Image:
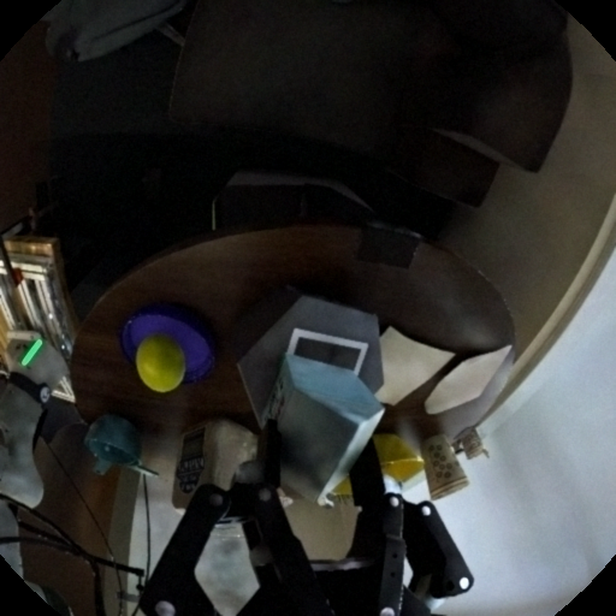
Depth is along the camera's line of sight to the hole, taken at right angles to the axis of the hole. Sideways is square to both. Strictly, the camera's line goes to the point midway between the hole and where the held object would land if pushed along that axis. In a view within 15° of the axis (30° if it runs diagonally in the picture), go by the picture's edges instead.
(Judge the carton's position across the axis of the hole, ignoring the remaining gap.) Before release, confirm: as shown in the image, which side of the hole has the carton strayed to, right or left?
Left
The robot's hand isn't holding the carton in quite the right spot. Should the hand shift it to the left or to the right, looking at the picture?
It should shift it to the right.
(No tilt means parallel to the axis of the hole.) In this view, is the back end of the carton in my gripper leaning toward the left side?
Yes
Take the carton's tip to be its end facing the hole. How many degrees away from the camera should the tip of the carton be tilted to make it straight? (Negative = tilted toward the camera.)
-7.8°
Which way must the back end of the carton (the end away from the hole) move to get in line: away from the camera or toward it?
Away from the camera
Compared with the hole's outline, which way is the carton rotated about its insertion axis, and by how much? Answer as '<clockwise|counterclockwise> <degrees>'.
clockwise 2.9
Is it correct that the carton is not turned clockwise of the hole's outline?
No
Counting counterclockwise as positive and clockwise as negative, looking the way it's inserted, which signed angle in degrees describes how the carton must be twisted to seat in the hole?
2.9°
